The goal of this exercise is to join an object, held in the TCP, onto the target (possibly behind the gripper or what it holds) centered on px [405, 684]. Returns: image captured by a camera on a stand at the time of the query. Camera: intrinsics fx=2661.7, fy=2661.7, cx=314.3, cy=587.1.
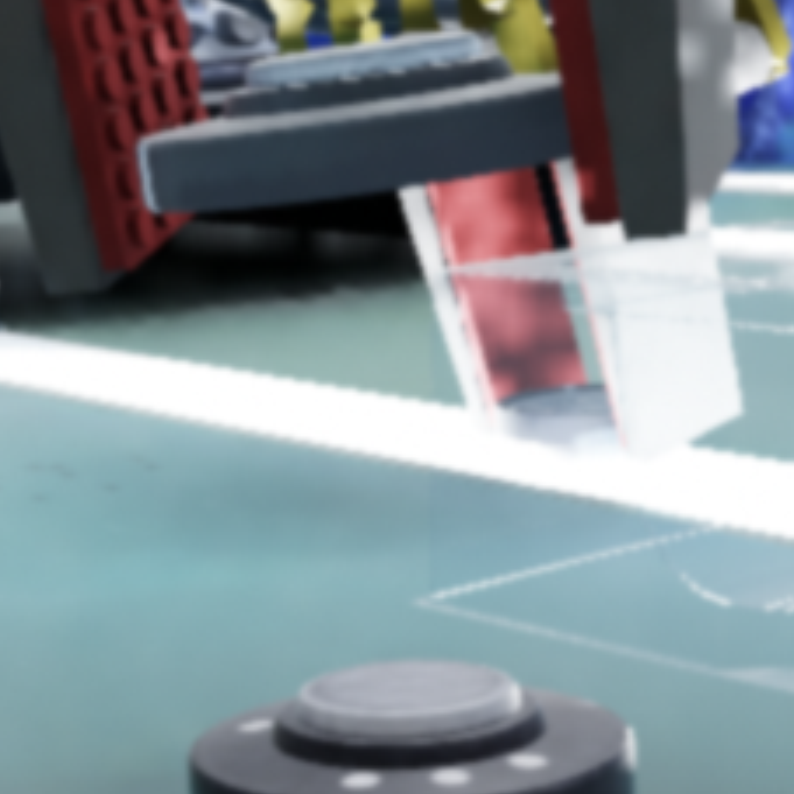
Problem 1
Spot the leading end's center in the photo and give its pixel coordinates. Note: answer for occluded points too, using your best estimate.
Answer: (378, 175)
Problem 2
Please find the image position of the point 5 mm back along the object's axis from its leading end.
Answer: (369, 109)
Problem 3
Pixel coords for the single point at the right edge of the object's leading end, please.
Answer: (614, 141)
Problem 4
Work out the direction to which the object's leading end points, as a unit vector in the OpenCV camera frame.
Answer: [0.14, 0.97, 0.21]
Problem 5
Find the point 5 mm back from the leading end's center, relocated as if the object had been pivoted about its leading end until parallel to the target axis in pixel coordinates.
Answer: (375, 109)
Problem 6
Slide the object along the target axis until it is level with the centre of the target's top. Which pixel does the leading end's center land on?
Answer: (404, 692)
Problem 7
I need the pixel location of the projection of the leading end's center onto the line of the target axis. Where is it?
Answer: (380, 173)
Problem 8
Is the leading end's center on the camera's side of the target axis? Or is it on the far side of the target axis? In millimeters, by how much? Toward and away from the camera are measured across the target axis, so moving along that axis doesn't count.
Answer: Camera's side, 3 mm
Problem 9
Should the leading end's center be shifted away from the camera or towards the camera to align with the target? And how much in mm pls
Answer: Away, 3 mm
